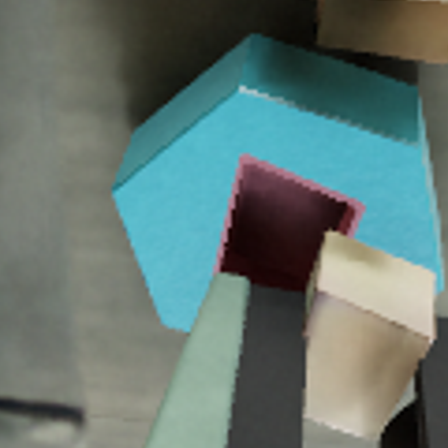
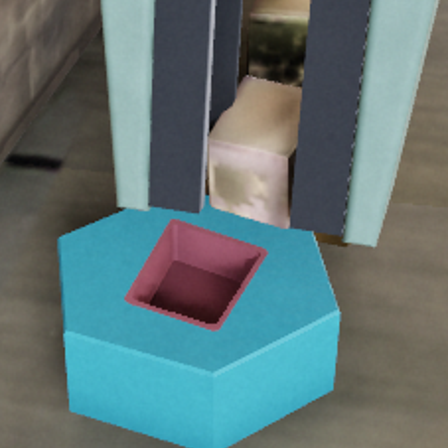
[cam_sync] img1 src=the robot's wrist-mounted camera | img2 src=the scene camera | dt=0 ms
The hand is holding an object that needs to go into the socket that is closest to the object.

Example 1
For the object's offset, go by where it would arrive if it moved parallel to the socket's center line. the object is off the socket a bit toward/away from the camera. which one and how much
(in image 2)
away, 2 mm
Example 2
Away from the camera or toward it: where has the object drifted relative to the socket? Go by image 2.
Away from it
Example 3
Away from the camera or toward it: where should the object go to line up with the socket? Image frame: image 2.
Toward it
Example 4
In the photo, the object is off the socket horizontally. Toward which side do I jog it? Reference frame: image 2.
The left side
